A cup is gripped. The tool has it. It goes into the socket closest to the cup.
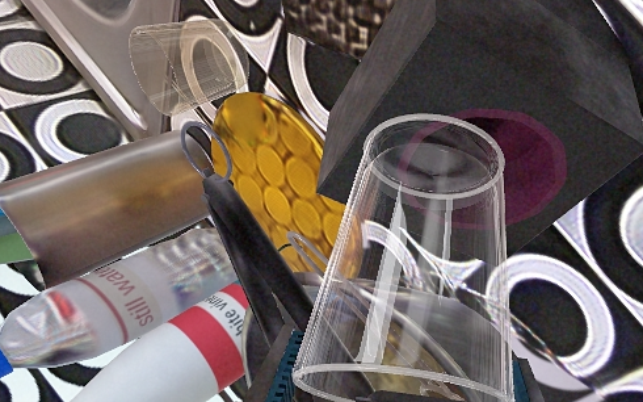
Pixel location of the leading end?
(433, 158)

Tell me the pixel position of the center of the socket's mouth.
(481, 176)

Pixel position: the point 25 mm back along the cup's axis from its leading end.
(425, 219)

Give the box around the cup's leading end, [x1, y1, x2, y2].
[363, 112, 504, 195]

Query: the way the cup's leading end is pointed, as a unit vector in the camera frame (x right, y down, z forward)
[0.12, -0.93, 0.34]

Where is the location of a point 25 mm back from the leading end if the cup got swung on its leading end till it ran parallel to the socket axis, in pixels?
(432, 210)

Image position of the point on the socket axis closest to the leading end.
(481, 188)

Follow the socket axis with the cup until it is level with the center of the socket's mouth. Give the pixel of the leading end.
(434, 146)

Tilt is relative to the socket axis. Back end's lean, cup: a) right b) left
b

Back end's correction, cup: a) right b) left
a

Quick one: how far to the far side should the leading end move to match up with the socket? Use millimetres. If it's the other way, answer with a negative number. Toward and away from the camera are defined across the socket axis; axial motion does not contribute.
16.3

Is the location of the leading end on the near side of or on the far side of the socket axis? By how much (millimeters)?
16.3 mm to the near side

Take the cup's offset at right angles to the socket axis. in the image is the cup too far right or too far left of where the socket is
too far left

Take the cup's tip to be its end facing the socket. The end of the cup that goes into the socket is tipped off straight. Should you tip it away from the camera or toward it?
away

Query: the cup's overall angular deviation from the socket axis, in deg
13
